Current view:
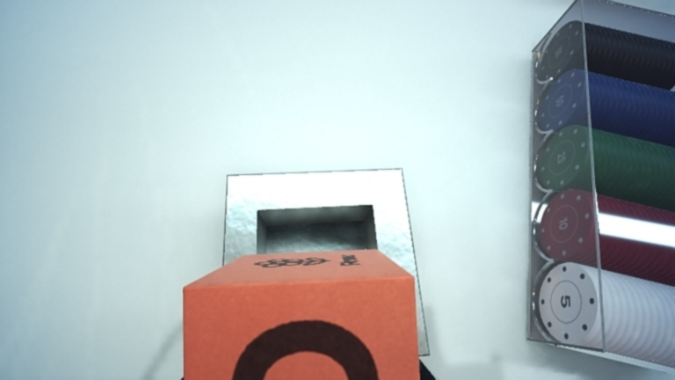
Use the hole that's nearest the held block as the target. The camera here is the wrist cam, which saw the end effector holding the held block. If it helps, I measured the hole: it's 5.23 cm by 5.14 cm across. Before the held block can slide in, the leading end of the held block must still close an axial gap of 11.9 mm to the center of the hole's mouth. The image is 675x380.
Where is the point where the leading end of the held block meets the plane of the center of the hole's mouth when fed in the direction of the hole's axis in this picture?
[313, 318]
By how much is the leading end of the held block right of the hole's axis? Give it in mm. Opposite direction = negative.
-1.7
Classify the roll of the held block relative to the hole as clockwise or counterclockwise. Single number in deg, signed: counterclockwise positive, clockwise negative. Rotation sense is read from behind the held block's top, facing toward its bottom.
-1
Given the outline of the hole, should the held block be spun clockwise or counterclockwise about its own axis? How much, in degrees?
Counterclockwise, 1°
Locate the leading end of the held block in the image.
[313, 319]
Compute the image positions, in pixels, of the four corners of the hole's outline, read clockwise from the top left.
[257, 209], [372, 204], [386, 325], [255, 336]
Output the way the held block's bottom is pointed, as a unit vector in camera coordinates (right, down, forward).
[-0.03, 0.07, 1.00]
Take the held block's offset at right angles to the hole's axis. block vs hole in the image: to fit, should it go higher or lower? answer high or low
high
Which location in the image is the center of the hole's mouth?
[318, 265]
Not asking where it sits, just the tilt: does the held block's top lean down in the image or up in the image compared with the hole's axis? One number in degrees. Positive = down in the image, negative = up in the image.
16
